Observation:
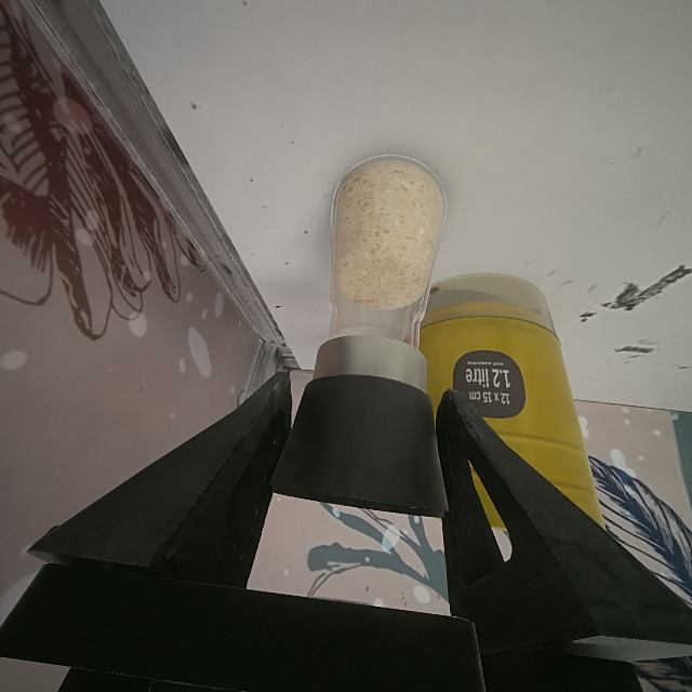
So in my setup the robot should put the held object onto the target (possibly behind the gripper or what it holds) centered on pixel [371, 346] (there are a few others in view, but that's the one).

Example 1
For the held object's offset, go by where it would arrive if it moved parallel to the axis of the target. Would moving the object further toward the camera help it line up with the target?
Yes
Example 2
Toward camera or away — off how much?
1.8 mm away from the camera.
